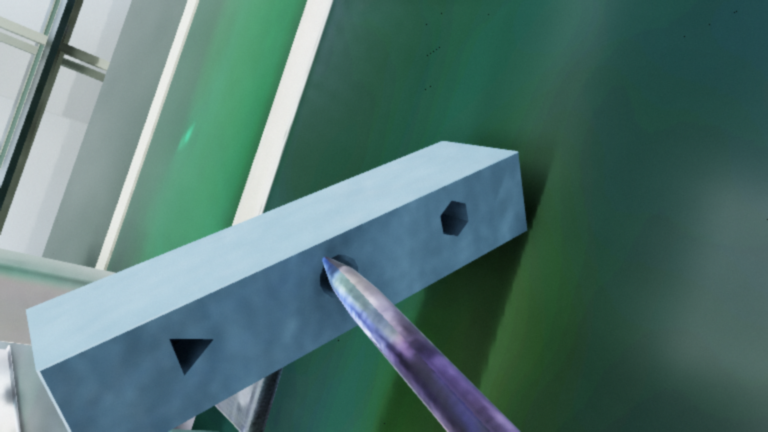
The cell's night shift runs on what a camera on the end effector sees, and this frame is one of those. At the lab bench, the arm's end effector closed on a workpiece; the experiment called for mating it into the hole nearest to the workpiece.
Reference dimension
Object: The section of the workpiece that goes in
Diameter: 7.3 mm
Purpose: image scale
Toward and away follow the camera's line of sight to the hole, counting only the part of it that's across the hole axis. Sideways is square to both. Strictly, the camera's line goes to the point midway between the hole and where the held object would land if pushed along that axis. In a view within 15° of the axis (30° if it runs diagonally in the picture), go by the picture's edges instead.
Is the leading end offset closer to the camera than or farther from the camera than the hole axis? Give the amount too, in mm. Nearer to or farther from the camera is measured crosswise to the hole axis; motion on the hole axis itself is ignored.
closer, 8 mm

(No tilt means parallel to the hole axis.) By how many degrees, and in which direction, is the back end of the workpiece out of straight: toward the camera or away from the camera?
2°, toward the camera

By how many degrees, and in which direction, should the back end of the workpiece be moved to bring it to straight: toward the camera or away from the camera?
2°, away from the camera

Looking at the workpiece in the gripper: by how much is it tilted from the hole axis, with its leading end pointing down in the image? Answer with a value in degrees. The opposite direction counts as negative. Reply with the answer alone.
-10

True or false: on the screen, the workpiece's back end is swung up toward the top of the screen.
False

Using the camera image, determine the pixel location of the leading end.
(325, 259)

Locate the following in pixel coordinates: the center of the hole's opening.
(339, 276)

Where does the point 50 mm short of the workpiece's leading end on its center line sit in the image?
(420, 363)

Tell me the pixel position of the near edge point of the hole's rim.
(323, 267)

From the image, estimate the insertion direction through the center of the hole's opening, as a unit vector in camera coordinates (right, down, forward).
[-0.57, -0.20, 0.80]

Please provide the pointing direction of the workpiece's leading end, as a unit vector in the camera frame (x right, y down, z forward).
[-0.45, -0.33, 0.83]

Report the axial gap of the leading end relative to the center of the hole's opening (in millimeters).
2 mm

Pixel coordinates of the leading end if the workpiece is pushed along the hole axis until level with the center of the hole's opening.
(321, 257)

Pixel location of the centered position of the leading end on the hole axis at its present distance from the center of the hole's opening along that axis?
(344, 278)
